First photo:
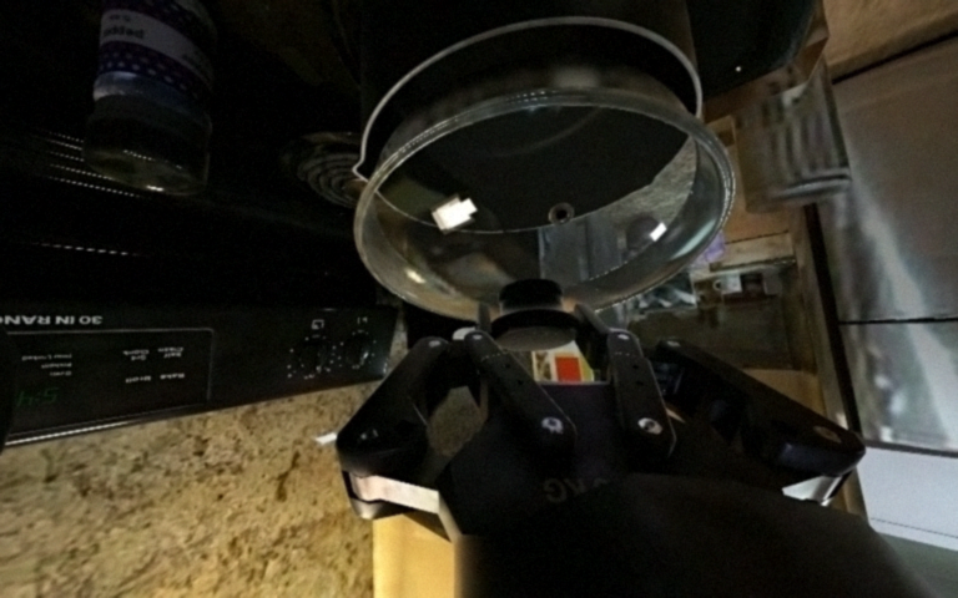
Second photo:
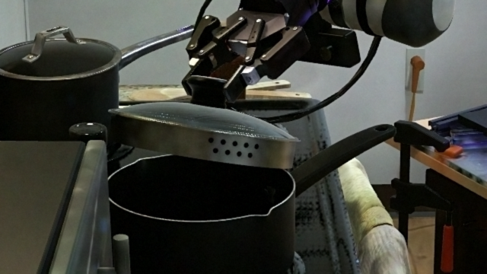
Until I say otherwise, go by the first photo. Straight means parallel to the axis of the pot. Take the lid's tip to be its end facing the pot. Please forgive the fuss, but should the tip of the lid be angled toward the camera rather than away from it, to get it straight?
Yes

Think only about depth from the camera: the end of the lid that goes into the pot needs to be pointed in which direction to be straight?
Toward the camera

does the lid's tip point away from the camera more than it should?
yes
